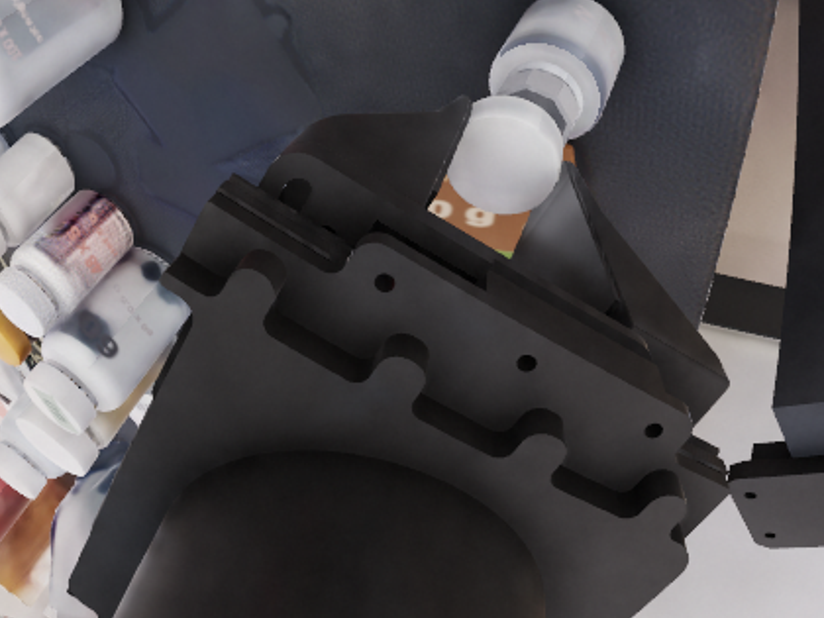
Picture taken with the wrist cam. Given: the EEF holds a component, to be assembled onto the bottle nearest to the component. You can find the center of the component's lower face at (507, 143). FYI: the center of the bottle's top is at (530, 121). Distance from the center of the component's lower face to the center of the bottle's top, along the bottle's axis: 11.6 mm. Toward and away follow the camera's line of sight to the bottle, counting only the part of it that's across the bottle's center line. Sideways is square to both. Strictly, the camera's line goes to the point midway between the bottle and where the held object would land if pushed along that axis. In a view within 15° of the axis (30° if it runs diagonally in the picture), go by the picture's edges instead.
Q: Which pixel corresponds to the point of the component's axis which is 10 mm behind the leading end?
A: (501, 165)
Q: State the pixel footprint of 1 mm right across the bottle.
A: 4.0
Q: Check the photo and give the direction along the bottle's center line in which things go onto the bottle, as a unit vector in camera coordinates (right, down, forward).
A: [0.35, -0.57, 0.74]
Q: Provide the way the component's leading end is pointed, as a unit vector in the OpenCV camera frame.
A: [0.18, -0.51, 0.84]
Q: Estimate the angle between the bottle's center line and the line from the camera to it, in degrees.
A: 39 deg
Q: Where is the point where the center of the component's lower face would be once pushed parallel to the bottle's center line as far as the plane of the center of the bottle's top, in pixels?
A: (522, 116)
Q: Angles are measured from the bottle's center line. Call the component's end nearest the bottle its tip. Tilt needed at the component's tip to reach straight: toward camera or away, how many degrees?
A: Toward, 9°
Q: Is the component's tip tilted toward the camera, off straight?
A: No.
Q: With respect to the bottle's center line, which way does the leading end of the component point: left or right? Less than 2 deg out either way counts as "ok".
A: Left
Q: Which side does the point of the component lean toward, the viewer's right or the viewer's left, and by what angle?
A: The viewer's left, 7°
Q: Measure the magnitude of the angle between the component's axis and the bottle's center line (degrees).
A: 12 deg
